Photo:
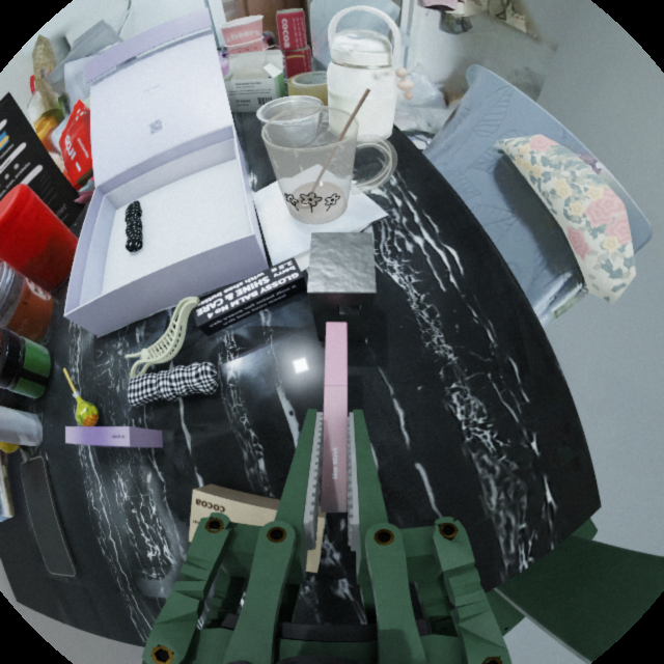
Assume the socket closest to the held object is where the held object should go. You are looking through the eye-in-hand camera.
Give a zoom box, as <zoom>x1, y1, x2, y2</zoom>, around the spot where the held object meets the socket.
<zoom>270, 290, 390, 410</zoom>
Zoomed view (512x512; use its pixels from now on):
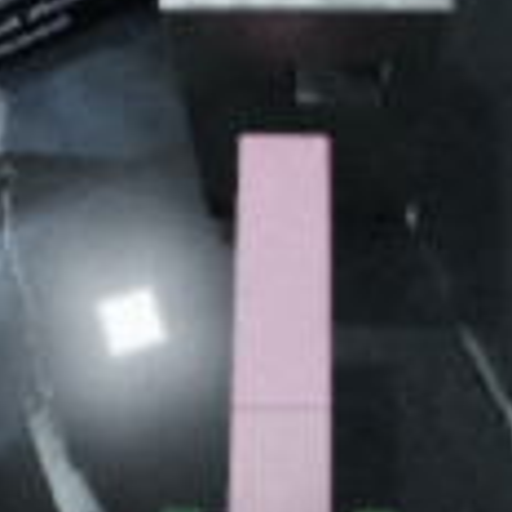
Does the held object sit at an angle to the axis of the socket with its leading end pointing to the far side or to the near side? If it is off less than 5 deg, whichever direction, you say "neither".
far side
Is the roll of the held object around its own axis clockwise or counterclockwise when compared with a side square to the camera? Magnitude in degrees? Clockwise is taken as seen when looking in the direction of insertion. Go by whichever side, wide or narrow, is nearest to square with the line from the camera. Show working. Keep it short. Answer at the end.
Across its leading end, its midline runs from (240, 156) to (326, 157)
Square to the camera, that would run from (240, 156) to (326, 157)
So it's rolled about 0°
Final answer: 0 deg
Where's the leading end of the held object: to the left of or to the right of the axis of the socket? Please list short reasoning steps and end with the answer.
Leading end at (283, 157), socket at (338, 83)
Gap along the axis ≈ 12.5 mm
Pushed straight in, it lands at (284, 82)
Its miss has a component of 53.4 px left
Scale that way ≈ 6.42 px/mm
Offset = 53.4 / 6.42 = 8.3 mm
Final answer: left
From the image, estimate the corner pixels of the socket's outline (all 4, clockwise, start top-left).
(289, 62), (388, 62), (383, 103), (291, 102)
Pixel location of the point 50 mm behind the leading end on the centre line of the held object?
(280, 477)
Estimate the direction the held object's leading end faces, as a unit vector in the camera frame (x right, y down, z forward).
[0.02, -0.85, 0.52]
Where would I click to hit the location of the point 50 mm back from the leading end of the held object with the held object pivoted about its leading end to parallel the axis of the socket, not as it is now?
(277, 491)
